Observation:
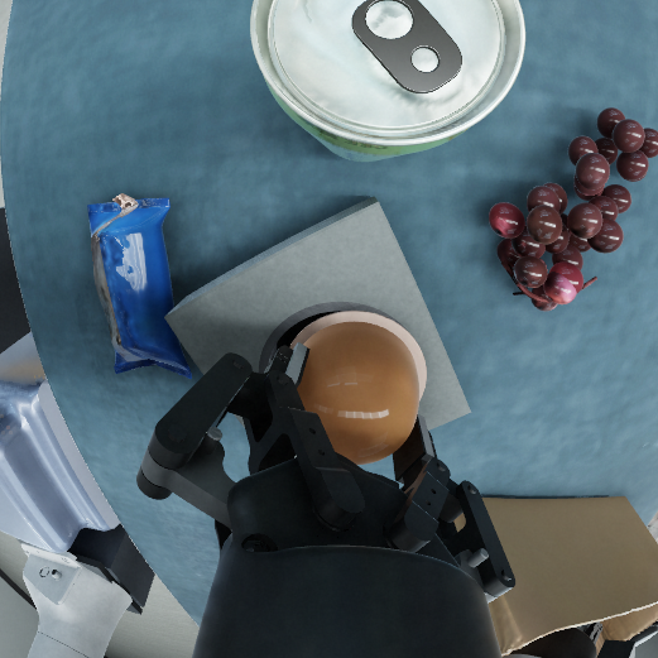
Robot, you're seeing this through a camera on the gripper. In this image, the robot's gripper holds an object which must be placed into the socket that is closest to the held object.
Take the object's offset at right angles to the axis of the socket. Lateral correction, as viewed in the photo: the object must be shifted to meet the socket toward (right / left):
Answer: Left
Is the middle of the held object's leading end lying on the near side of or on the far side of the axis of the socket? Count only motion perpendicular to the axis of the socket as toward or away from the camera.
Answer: near side
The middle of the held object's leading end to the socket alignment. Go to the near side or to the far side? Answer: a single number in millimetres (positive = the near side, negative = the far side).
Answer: -3.6
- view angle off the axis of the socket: 33°
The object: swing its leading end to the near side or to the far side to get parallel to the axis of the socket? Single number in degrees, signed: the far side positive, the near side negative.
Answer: -3
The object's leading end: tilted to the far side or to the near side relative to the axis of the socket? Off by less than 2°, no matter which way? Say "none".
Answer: far side
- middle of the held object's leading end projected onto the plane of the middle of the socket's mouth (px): (354, 374)
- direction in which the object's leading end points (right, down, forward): [-0.04, -0.36, 0.93]
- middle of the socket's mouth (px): (341, 380)
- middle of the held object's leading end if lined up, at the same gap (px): (341, 383)
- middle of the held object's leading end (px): (354, 378)
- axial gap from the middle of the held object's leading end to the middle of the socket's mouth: 3.8 mm
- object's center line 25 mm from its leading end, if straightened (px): (355, 404)
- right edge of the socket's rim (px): (414, 379)
